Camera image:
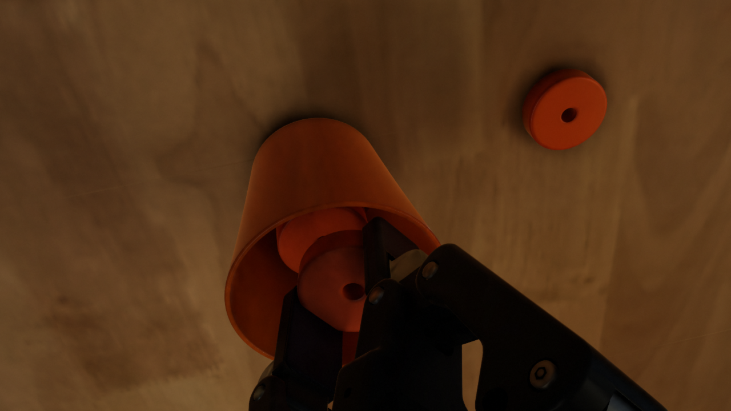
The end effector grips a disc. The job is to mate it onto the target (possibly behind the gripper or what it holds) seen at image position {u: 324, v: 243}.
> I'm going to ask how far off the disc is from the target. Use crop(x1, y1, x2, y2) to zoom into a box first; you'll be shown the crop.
crop(170, 90, 450, 370)
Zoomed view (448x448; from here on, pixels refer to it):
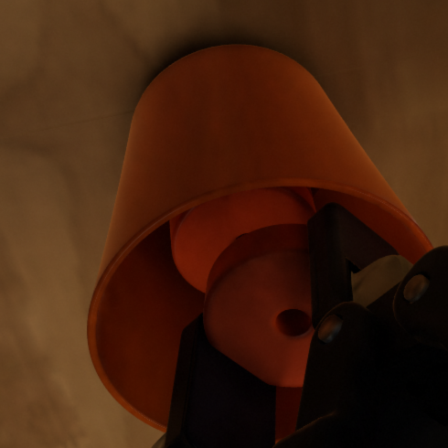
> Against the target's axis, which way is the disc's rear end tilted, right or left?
Left
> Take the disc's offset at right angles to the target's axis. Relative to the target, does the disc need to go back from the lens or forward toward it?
Back from the lens, 9 mm.
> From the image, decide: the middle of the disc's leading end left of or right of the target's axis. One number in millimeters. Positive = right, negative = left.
8
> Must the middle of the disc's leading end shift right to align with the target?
No
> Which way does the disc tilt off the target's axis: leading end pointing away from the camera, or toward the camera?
Away
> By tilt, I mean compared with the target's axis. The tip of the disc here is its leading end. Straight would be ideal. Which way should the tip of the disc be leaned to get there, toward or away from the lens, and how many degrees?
Toward the lens, 5°
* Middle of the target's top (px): (247, 245)
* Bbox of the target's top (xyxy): [171, 183, 320, 301]
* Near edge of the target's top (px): (234, 184)
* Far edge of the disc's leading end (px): (304, 357)
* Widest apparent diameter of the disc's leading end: 173 px
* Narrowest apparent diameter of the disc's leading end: 135 px
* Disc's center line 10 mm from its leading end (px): (292, 323)
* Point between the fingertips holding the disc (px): (288, 286)
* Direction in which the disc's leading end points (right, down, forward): [-0.01, -0.52, 0.85]
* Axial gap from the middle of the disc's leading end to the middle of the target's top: 30 mm
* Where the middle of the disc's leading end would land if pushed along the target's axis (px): (273, 210)
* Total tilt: 10 degrees
